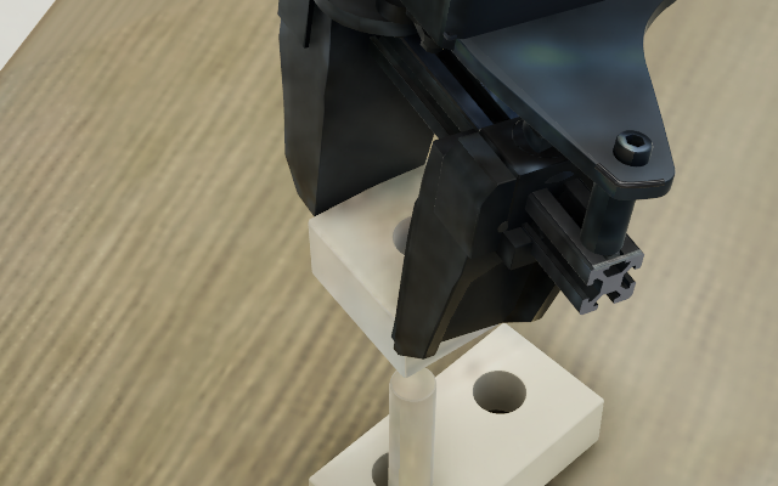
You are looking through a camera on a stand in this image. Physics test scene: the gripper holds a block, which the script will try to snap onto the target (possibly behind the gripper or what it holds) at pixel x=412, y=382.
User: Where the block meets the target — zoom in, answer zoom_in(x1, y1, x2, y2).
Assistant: zoom_in(240, 150, 570, 480)
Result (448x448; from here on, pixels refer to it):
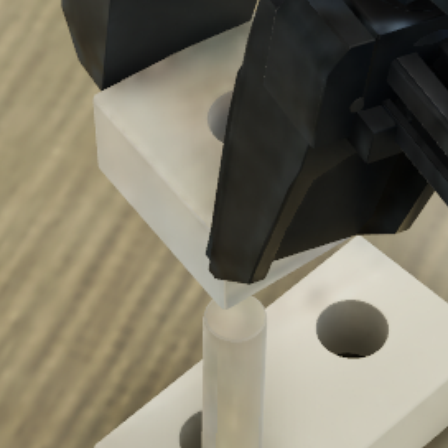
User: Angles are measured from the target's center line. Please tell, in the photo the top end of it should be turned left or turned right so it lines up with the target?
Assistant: right
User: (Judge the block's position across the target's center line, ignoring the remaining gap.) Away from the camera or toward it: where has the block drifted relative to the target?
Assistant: Toward it
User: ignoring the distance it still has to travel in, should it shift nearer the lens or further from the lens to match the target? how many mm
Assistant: further from the lens, 2.8 mm
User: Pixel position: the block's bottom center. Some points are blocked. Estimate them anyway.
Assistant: (248, 189)
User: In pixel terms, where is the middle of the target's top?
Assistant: (235, 315)
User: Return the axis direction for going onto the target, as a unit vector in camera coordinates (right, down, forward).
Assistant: [-0.01, 0.65, 0.76]
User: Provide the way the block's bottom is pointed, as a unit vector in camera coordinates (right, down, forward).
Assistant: [0.03, 0.64, 0.77]
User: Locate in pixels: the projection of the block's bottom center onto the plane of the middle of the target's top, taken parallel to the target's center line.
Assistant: (244, 331)
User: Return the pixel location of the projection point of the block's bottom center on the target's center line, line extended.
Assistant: (239, 172)
